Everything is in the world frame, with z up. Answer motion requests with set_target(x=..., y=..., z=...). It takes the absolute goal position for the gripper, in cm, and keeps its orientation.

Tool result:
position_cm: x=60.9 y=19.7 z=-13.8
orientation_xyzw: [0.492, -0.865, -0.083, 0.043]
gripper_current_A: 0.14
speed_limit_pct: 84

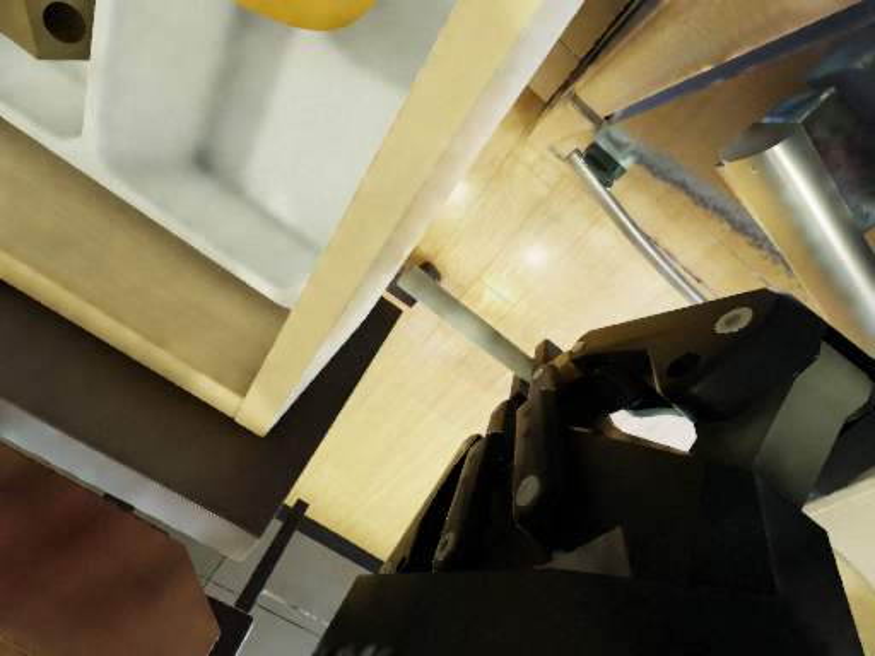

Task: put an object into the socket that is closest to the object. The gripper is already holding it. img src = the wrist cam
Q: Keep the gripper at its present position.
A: set_target(x=60.9, y=19.7, z=-13.8)
